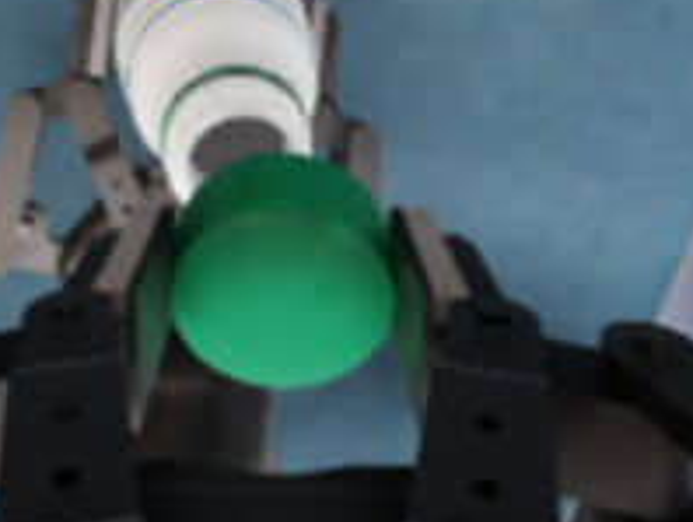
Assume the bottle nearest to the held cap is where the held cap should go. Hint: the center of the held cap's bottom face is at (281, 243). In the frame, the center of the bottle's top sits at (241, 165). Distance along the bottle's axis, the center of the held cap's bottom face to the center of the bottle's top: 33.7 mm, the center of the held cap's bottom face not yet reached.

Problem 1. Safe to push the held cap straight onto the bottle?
No. Swing the held cap's tail end 10° right, pivoting on its leading end. Move the held cap 0.42 cm left. Then push it straight on.
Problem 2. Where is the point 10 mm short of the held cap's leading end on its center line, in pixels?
(281, 277)
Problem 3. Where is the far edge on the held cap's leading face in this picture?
(302, 326)
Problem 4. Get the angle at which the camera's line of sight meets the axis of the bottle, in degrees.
31
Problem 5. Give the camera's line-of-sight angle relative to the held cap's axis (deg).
37
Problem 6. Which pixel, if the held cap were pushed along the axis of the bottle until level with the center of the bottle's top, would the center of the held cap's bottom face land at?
(258, 157)
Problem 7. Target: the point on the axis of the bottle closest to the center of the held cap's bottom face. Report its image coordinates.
(262, 253)
